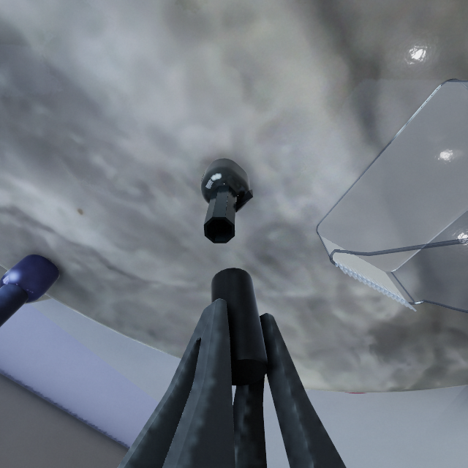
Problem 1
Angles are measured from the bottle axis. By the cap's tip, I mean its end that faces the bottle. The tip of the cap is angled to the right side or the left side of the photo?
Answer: It is angled to the left side.

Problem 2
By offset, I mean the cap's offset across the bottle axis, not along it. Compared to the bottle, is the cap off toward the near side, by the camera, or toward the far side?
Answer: Toward the far side, 22.2 mm.

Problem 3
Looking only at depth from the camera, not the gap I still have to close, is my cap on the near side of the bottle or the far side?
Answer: It's on the far side.

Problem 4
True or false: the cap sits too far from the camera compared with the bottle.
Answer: True

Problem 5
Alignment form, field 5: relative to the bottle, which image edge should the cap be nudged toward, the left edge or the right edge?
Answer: Left edge

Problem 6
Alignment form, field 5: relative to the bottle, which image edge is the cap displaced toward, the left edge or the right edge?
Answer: Right edge

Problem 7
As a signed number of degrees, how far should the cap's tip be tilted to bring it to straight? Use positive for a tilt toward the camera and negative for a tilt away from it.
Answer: -2°

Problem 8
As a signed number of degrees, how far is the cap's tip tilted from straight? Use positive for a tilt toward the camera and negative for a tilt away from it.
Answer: +2°

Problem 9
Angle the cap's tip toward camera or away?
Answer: away
